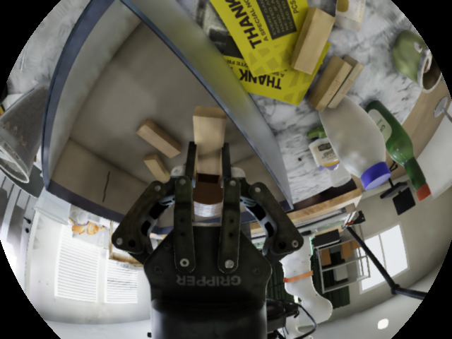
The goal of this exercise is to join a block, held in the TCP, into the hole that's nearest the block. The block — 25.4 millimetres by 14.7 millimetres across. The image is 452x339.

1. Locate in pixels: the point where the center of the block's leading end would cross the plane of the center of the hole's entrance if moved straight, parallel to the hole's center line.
(208, 174)
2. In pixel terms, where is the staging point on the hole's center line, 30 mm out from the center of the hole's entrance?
(210, 161)
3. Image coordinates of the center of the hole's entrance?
(208, 176)
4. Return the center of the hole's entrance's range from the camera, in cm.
19.1 cm
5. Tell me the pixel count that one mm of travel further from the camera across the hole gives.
0.7
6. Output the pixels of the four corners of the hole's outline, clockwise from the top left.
(198, 169), (220, 172), (219, 183), (196, 181)
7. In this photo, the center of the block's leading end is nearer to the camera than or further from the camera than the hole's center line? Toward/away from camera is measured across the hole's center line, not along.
further
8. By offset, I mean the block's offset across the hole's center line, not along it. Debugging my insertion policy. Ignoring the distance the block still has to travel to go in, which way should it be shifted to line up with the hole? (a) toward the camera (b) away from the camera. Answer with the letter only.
a
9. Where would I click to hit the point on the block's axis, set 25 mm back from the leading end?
(209, 154)
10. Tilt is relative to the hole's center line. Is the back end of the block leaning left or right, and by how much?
Left, 4°
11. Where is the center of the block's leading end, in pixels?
(209, 168)
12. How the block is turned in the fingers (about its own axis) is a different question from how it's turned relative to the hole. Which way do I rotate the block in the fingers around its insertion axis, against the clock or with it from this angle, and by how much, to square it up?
Against the clock, 5°
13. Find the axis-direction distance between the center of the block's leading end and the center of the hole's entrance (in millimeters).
11.4
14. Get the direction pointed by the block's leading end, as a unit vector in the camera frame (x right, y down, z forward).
[-0.09, 0.58, 0.81]
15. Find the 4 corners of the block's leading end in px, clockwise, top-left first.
(199, 162), (220, 164), (219, 175), (197, 173)
